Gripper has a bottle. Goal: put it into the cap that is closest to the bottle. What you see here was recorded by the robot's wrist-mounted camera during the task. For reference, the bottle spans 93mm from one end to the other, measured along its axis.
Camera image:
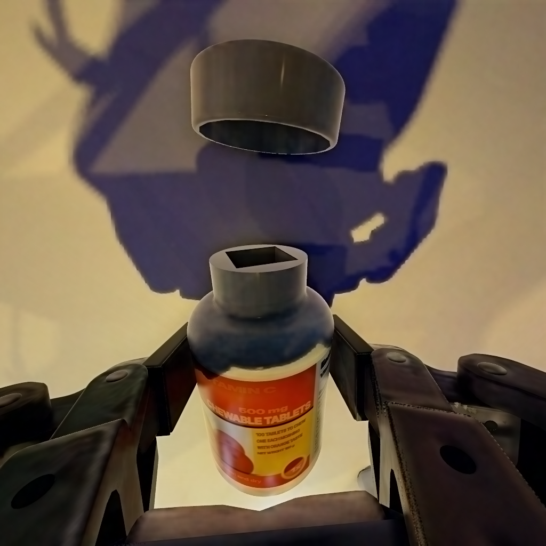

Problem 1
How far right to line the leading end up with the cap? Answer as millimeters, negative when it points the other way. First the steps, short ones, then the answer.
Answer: Leading end at [258, 255], cap at [265, 141]
Gap along the axis ≈ 35.2 mm
Pushed straight in, it lands at [266, 143]
Its miss has a component of 1.2 px right
Scale that way ≈ 3.41 px/mm
Offset = 1.2 / 3.41 = 0.4 mm
So: -0.4
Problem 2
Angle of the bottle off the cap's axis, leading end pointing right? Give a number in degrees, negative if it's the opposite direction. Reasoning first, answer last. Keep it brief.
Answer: Leading end at [258, 255]
50 mm back along its center line: [263, 363]
If it were straight, that would be at [251, 362]
The difference has a component of 12.1 px right
At about 2.23 px/mm, that's 12.1 / 2.23 = 5.4 mm
Its rear end leans asin(5.4 / 50) = 6° that way, so its leading end points left
So: -6
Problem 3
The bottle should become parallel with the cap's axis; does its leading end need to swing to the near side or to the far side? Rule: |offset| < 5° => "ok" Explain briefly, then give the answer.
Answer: Leading end at [258, 255]
50 mm back along its center line: [263, 363]
If it were straight, that would be at [251, 362]
The difference has a component of 1.2 px to the near side
At about 1.72 px/mm, that's 1.2 / 1.72 = 0.7 mm
Its rear end leans asin(0.7 / 50) = 1° that way, so its leading end points to the far side
So: ok
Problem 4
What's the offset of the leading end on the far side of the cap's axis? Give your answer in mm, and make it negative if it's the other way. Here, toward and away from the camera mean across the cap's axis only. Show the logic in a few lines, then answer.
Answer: Leading end at [258, 255], cap at [265, 141]
Gap along the axis ≈ 35.2 mm
Pushed straight in, it lands at [266, 143]
Its miss has a component of 1.7 px to the far side
Scale that way ≈ 0.74 px/mm
Offset = 1.7 / 0.74 = 2.3 mm
So: 2.3
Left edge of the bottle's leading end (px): [210, 256]
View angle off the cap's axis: 79°
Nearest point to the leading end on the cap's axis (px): [257, 257]
